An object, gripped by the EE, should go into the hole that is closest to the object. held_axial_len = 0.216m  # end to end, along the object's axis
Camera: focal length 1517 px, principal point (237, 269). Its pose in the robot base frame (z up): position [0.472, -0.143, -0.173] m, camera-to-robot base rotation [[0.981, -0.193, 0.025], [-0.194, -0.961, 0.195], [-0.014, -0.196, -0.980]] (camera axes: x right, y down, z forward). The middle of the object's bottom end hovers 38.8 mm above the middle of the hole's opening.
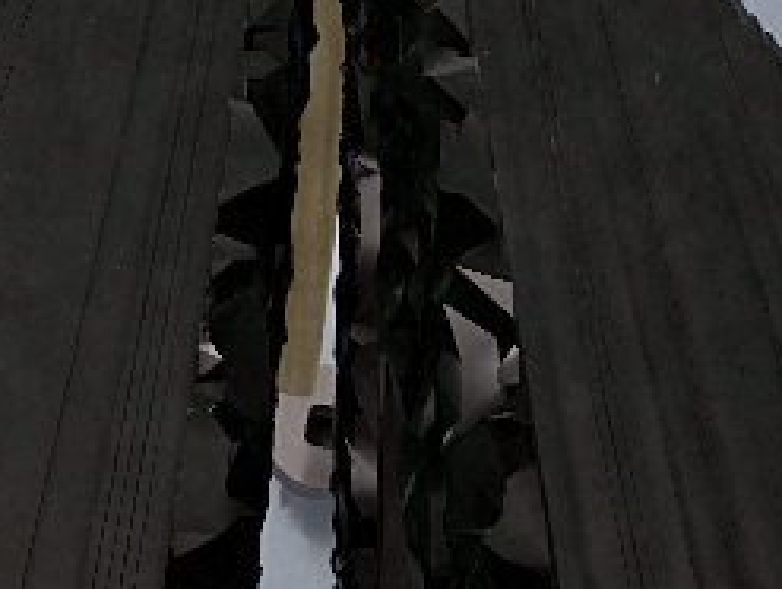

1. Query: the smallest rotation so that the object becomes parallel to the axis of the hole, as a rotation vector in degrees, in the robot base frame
[7, -1, 0]

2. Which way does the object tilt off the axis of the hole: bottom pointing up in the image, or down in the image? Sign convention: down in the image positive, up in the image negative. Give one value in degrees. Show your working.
Bottom at (296, 376)
50 mm back along its center line: (302, 282)
If it were straight, that would be at (305, 327)
The difference has a component of 45.7 px up in the image
At about 7.53 px/mm, that's 45.7 / 7.53 = 6.1 mm
Its rear end leans asin(6.1 / 50) = 7° that way, so its bottom points down in the image
Final answer: 7

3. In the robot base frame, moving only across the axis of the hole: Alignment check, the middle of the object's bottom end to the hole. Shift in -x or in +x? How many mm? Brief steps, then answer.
Move right ≈ 6.7 mm, along [0.98, -0.19, 0.00]
Move down in the image ≈ 4.6 mm, along [-0.19, -0.98, 0.00]
x: 6.7 × 0.98 + 4.6 × -0.19 = 5.7 mm
Final answer: +x, 5.7 mm

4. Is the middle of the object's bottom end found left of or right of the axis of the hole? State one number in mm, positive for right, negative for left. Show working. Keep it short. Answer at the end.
Bottom at (296, 376), hole at (326, 427)
Gap along the axis ≈ 38.8 mm
Pushed straight in, it lands at (291, 402)
Its miss has a component of 35.6 px left
Scale that way ≈ 5.34 px/mm
Offset = 35.6 / 5.34 = 6.7 mm
Final answer: -6.7

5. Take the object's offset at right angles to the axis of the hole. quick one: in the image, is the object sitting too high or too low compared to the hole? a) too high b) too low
a

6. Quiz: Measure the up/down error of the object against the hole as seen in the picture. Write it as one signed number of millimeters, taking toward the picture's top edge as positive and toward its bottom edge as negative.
+4.6 mm

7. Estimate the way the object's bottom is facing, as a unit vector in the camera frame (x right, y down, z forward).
[0.02, 0.31, 0.95]

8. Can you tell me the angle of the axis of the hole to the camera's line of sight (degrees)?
6°
